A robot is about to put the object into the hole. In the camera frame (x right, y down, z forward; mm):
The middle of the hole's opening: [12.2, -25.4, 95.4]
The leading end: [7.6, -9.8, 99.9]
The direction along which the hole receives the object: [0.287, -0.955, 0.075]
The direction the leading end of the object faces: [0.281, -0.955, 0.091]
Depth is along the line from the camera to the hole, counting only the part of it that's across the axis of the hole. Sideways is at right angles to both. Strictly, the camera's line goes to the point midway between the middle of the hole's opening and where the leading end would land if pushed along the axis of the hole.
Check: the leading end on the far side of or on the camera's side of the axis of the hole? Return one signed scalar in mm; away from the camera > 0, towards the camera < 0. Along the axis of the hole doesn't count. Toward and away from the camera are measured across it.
6

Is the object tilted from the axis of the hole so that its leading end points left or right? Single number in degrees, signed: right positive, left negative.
0

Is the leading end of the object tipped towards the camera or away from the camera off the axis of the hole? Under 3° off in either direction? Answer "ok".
ok
